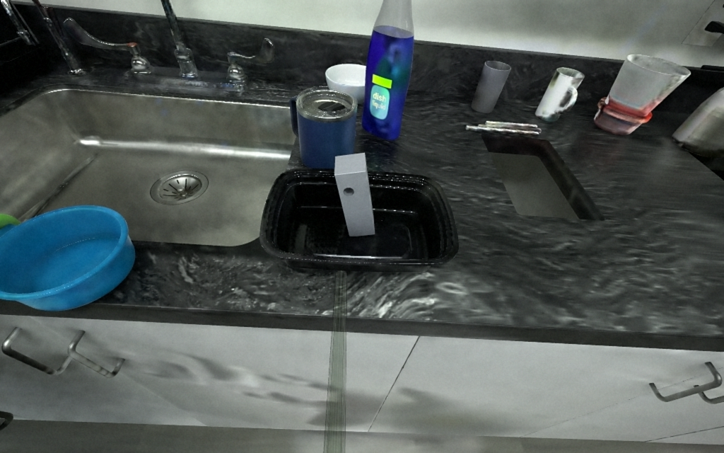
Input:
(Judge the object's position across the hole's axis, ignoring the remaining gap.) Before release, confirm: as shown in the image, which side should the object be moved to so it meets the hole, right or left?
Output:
Right

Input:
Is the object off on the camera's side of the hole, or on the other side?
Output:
the camera's side

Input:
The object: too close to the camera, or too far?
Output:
Too close

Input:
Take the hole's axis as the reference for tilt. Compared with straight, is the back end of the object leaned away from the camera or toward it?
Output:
Toward the camera
